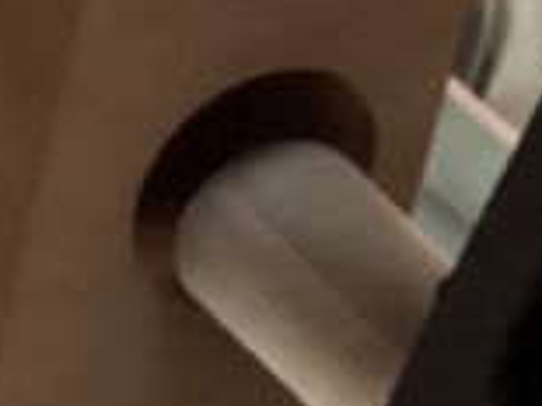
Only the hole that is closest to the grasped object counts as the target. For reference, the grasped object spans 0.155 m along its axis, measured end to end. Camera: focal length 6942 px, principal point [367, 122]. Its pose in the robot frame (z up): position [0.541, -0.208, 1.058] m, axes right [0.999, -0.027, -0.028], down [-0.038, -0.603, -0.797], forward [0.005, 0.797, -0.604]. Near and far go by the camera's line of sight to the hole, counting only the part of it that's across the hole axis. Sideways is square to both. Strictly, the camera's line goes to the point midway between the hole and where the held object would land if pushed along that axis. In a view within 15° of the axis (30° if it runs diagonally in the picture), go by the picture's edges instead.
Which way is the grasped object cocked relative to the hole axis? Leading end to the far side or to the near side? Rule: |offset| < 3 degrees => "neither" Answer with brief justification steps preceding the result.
Leading end at [268, 223]
10 mm back along its center line: [324, 286]
If it were straight, that would be at [337, 287]
The difference has a component of 9.4 px to the near side
At about 8.48 px/mm, that's 9.4 / 8.48 = 1.1 mm
Its back end leans asin(1.1 / 10) = 6° that way, so its leading end points to the far side
=> Far side
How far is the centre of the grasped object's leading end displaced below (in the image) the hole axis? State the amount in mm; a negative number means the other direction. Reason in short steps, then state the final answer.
Leading end at [268, 223], hole at [255, 186]
Gap along the axis ≈ 2.8 mm
Pushed straight in, it lands at [249, 206]
Its miss has a component of 18.7 px toward the bottom of the picture
Scale that way ≈ 12.55 px/mm
Offset = 18.7 / 12.55 = 1.5 mm
=> 1.5
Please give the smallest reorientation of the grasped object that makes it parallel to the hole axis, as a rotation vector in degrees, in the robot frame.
[3, 2, 6]
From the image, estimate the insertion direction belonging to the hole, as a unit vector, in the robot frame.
[-0.53, 0.85, 0.00]
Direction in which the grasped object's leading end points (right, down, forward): [-0.45, -0.48, 0.75]
